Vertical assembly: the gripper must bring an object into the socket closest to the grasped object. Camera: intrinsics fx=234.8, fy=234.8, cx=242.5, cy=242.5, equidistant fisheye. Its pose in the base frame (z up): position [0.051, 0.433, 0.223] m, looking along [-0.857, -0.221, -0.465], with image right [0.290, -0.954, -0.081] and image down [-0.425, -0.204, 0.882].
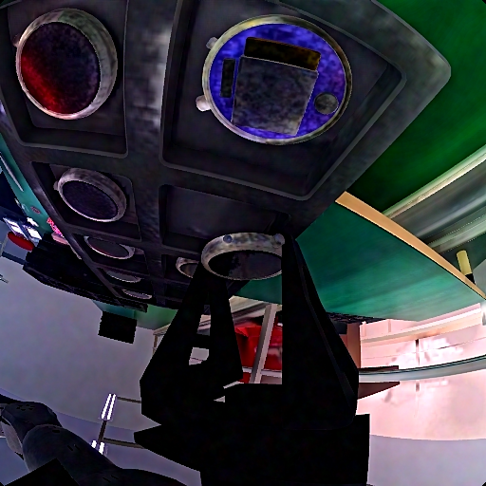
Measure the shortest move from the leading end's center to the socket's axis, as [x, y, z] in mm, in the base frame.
[-8.2, 16.9, 0.0]
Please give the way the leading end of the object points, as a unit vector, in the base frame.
[-0.02, 0.08, -1.00]
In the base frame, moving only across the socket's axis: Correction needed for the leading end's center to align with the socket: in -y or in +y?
+y
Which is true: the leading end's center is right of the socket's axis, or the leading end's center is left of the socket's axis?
Right
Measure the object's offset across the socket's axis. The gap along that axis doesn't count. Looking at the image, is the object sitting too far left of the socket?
No
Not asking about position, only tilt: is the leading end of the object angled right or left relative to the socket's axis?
Left
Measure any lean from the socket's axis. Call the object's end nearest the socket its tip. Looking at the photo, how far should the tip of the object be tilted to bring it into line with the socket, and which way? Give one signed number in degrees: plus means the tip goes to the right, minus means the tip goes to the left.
4.6°
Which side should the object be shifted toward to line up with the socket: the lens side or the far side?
the far side
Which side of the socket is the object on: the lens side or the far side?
the lens side
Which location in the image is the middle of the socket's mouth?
[214, 233]
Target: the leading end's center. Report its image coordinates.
[247, 252]
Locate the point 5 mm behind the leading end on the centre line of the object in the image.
[247, 261]
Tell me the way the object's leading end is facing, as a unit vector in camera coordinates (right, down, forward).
[0.00, -0.89, 0.46]
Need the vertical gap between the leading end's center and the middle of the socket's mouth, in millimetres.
11.0
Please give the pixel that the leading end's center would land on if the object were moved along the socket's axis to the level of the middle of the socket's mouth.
[248, 233]
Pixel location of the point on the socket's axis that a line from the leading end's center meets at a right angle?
[211, 251]
